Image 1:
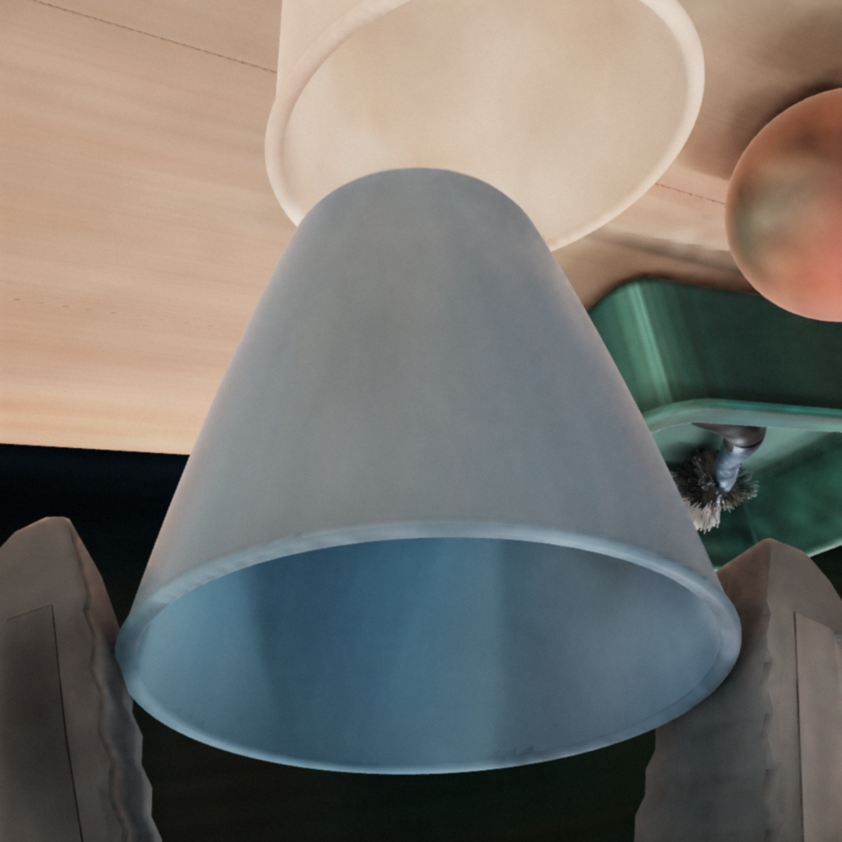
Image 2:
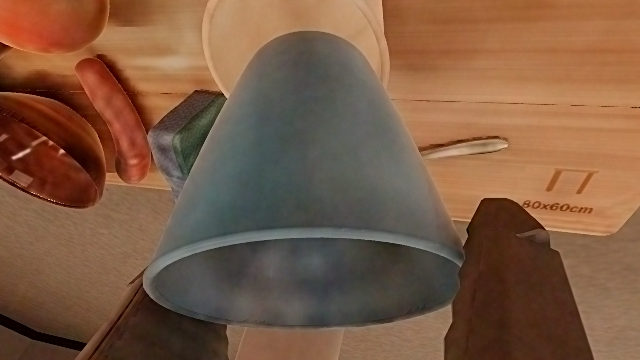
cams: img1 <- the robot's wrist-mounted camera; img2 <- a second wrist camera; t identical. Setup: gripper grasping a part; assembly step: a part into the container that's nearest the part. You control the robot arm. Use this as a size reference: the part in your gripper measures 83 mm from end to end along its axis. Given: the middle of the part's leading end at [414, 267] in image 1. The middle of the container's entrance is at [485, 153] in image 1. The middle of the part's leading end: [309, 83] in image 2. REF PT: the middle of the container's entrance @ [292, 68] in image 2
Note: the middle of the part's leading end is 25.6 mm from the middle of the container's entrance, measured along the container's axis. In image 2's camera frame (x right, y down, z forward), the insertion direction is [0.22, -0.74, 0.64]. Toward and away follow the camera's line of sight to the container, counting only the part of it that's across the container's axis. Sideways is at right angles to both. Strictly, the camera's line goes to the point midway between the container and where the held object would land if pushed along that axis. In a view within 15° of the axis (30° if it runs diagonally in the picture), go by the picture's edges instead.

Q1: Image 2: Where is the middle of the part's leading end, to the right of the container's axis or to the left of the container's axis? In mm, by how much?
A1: right, 9.2 mm
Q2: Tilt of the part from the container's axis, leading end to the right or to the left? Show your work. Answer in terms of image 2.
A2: Leading end at [309, 83]
50 mm back along its center line: [310, 192]
If it were straight, that would be at [270, 177]
The difference has a component of 44.0 px to the right
At about 3.26 px/mm, that's 44.0 / 3.26 = 13.5 mm
Its back end leans asin(13.5 / 50) = 16° that way, so its leading end points to the left
So: left
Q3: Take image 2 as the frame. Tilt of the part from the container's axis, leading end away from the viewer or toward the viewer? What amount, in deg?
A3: toward, 1°
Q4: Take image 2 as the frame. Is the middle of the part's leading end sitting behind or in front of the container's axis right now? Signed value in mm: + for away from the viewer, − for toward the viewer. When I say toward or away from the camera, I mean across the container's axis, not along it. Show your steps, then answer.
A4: Image 2: leading end at [309, 83], container at [292, 68]
Image 1: leading end at [414, 267], container at [485, 153]
Let g be the gap along the axis, d the offset away from image 2's camera, and s the offset to the right in image 2
s ≈ 9.2 mm
In image 2 it looks 1.7 mm out along the axis: 0.58 g + 0.81 d - 0.04 s = 1.7
In image 1 it looks 17.2 mm out along the axis: 0.77 g - 0.19 d - 0.6 s = 17.2
Solving: g = 25.6 mm, d = -15.8 mm
So: -15.8
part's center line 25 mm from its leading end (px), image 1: [418, 365]
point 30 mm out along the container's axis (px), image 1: [512, 275]
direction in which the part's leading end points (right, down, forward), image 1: [-0.03, -0.79, 0.61]
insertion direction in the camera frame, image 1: [-0.15, -0.91, 0.40]
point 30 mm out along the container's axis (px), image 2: [272, 107]
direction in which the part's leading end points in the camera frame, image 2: [-0.02, -0.83, 0.55]
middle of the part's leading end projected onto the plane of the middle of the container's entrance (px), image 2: [323, 51]
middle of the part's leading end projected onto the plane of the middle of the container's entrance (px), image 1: [396, 162]
